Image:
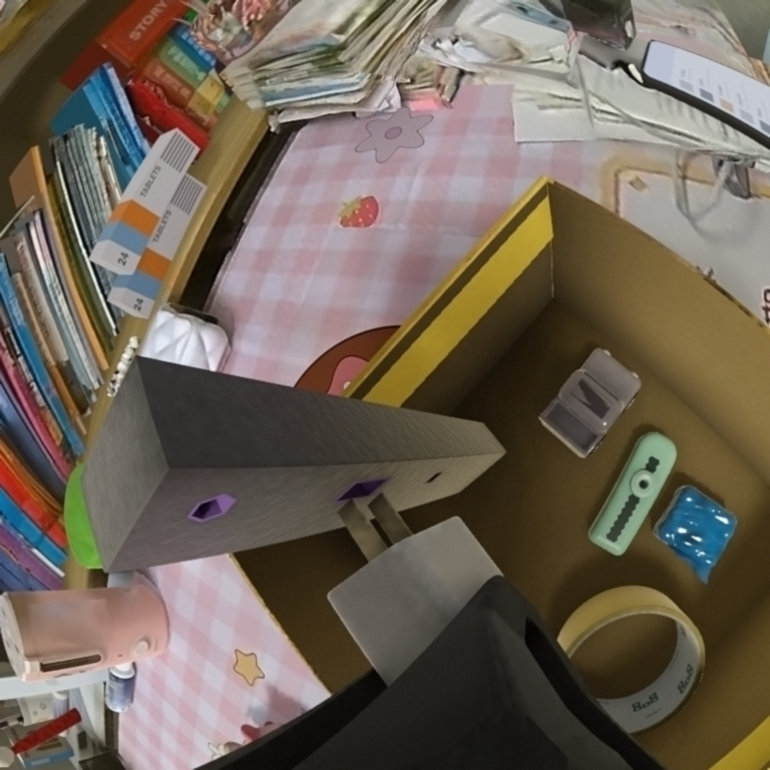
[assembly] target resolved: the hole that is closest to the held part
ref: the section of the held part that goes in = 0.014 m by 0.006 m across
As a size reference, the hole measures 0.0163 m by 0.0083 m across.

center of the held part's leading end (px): [360, 501]
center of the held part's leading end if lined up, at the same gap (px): [372, 504]
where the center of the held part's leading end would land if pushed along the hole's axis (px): [350, 485]
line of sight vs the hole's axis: 75°
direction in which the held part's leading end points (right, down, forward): [-0.55, -0.71, 0.44]
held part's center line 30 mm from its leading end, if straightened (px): [429, 601]
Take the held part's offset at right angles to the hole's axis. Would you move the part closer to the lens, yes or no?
No
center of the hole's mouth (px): [362, 490]
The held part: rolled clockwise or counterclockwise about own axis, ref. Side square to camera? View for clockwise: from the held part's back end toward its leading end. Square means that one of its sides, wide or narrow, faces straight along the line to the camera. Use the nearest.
counterclockwise
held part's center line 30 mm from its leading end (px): [429, 601]
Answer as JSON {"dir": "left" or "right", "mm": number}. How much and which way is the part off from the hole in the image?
{"dir": "left", "mm": 2.1}
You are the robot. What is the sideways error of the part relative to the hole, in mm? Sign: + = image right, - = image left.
-2.1 mm
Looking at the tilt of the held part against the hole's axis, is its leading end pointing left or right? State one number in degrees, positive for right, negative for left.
0
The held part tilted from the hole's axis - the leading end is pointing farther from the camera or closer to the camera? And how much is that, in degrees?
farther, 1°
